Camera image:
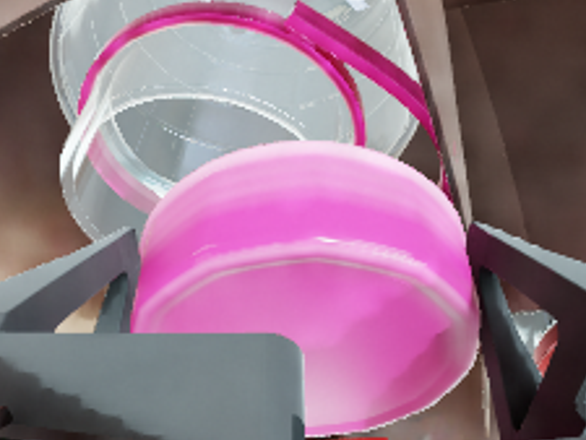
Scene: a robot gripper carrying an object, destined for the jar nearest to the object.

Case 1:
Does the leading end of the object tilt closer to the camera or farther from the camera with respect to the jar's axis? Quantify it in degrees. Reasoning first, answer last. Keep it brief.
If it were straight, the object would be seen about 54° from end-on
It's seen about 49° from end-on
Its back end leans 54 - 49 = 5° closer to the camera, so its leading end points farther from the camera
So: 5 degrees farther
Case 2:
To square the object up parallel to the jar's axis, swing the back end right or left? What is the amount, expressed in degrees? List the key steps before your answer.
Leading end at (303, 273)
30 mm back along its center line: (305, 348)
If it were straight, that would be at (297, 352)
The difference has a component of 6.3 px right
At about 3.26 px/mm, that's 6.3 / 3.26 = 1.9 mm
Its back end leans asin(1.9 / 30) = 4° that way, so its leading end points left
So: 4 degrees left
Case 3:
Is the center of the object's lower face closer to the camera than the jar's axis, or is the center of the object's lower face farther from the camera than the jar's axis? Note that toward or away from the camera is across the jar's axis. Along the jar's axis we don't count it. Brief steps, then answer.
Leading end at (303, 273), jar at (200, 209)
Gap along the axis ≈ 11.3 mm
Pushed straight on, it lands at (305, 247)
Its miss has a component of 22.0 px farther from the camera
Scale that way ≈ 1.9 px/mm
Offset = 22.0 / 1.9 = 11.6 mm
So: Farther
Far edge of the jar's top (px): (198, 291)
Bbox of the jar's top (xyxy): [60, 88, 351, 293]
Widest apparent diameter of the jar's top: 294 px
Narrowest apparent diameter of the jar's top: 199 px
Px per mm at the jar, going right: 3.0
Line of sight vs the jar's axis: 49 degrees
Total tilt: 7 degrees
